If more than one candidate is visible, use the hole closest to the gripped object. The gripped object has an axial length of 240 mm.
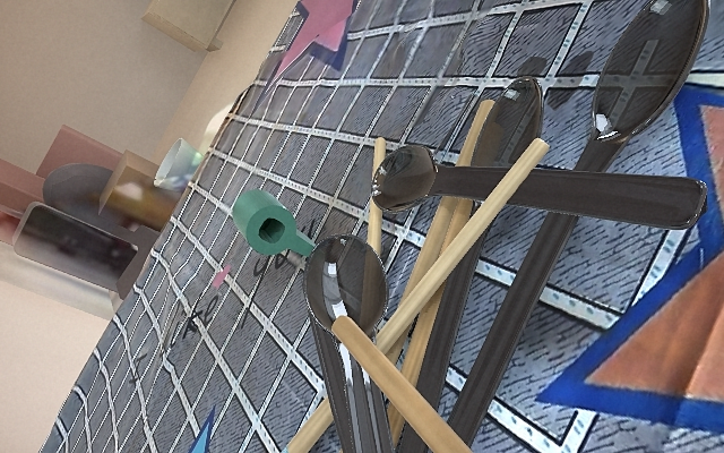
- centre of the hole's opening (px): x=271, y=230
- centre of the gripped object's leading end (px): x=341, y=324
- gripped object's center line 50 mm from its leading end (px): x=410, y=403
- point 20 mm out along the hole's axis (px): x=281, y=242
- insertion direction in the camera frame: [-0.37, -0.28, 0.88]
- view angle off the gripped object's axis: 37°
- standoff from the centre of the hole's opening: 120.6 mm
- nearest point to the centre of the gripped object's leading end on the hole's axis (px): x=355, y=326
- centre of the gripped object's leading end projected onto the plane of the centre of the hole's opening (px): x=261, y=228

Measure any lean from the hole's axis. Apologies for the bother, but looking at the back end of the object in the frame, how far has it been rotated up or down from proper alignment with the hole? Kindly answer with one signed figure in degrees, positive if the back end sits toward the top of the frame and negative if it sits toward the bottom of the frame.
-4°

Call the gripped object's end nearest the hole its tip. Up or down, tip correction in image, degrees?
Down 4°

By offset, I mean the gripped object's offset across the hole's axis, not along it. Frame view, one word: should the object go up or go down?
down

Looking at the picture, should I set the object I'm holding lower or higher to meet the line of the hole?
lower

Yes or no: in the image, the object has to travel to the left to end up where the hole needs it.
No

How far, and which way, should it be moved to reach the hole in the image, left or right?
5.5 mm right

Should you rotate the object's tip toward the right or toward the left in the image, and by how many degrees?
Toward the right, 3°
